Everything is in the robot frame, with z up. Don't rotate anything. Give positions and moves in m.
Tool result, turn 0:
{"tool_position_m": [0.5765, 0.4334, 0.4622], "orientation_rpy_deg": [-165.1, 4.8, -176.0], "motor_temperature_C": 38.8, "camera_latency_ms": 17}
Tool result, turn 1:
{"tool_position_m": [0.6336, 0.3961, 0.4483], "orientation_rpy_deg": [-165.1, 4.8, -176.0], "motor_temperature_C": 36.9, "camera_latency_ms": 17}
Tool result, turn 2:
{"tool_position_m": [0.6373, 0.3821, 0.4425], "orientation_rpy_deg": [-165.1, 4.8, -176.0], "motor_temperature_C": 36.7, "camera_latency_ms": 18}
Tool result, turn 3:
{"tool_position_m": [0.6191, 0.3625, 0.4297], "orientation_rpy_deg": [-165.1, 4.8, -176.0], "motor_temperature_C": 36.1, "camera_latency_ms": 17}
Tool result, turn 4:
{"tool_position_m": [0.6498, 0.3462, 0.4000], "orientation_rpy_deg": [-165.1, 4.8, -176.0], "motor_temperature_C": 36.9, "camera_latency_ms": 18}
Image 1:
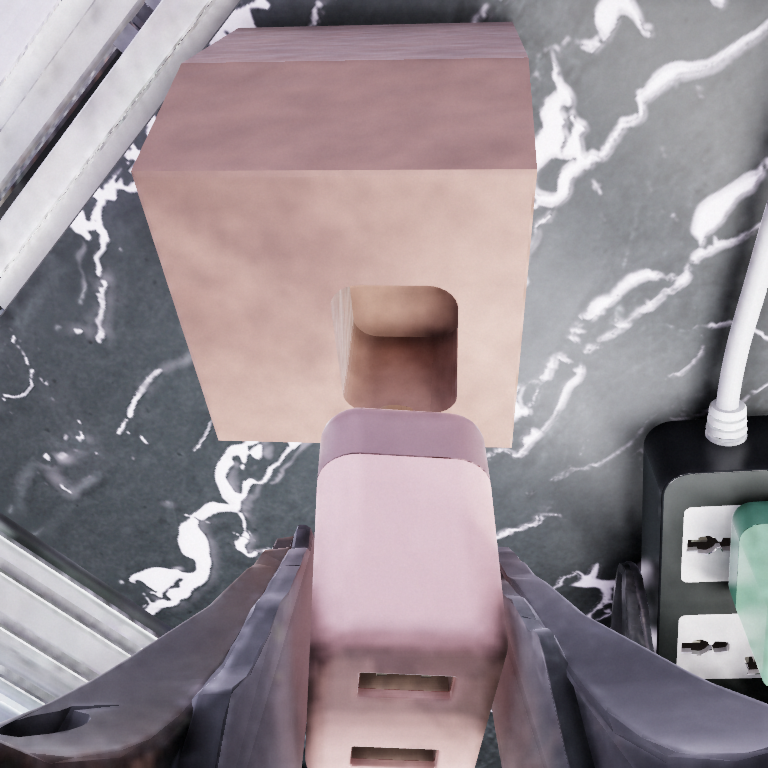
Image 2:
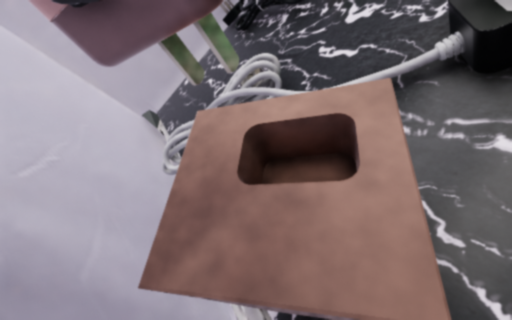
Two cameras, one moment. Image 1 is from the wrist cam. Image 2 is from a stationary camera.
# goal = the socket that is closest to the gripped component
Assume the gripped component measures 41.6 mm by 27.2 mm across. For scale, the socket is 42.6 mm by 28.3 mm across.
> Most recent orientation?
[-165.1, 4.8, -176.0]
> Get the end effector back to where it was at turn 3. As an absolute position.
[0.6191, 0.3625, 0.4297]
